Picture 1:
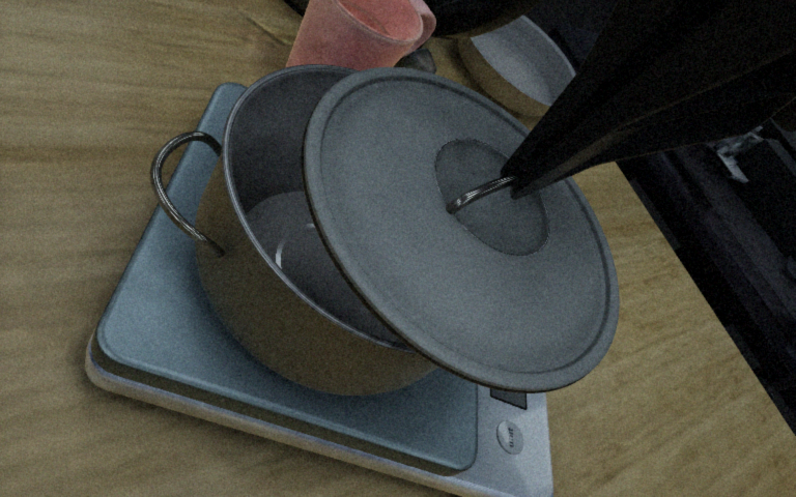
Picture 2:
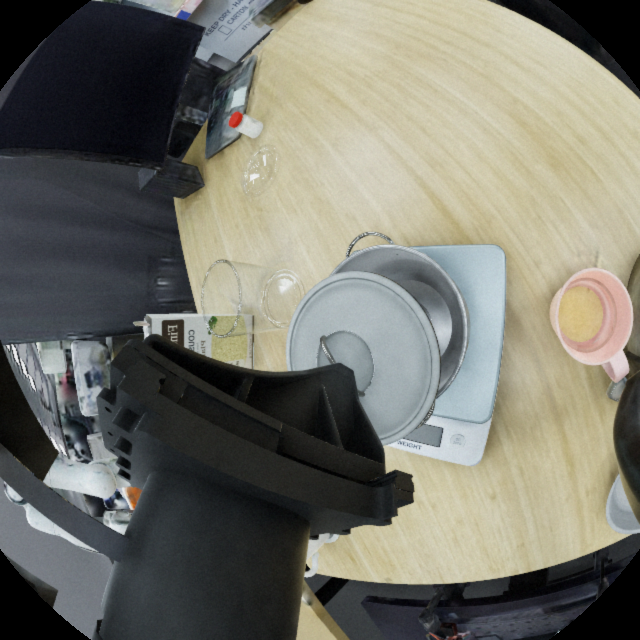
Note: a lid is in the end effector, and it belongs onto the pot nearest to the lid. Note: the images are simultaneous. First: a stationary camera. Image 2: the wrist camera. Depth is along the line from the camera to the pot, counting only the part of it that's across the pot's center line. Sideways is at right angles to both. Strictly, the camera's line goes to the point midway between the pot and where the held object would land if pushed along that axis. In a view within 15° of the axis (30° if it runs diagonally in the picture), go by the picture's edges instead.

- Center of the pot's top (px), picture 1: [395, 192]
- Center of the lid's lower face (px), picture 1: [472, 215]
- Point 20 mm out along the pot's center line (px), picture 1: [427, 156]
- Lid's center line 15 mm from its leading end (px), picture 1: [500, 188]
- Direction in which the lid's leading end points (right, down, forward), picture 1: [-0.50, 0.51, 0.70]
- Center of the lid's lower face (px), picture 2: [352, 362]
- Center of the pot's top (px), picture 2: [380, 331]
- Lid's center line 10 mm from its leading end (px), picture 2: [344, 364]
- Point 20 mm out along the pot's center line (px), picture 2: [367, 333]
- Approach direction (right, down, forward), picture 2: [0.62, -0.04, 0.79]
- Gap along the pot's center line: 16.4 mm
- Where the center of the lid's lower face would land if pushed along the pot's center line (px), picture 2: [364, 358]
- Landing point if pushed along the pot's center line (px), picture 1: [444, 241]
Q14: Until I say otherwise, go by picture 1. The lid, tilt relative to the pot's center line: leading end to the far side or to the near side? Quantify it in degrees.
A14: Far side, 1°
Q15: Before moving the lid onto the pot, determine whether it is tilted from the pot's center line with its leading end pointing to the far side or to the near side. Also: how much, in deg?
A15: Far side, 1°
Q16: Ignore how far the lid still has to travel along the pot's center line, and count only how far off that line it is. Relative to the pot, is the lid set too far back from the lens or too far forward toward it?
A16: Too far forward toward the lens, 0.9 mm.
